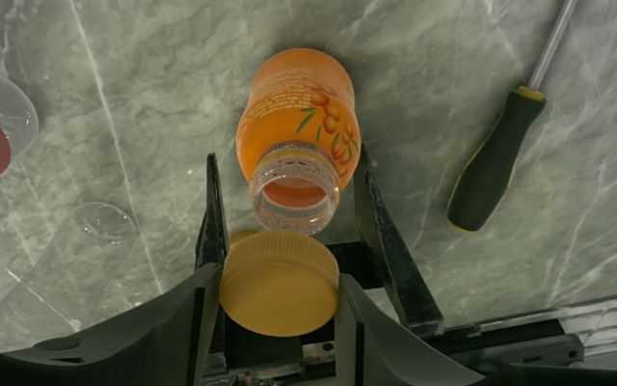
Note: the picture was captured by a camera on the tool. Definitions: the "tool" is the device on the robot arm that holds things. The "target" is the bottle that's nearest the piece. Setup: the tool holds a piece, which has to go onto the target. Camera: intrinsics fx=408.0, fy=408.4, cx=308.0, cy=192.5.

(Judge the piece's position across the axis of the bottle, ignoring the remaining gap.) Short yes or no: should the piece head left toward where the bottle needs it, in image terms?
No
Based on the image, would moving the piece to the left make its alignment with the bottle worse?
Yes
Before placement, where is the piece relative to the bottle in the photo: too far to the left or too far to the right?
It's too far to the left.
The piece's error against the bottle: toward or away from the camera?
Away
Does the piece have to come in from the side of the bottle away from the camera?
Yes
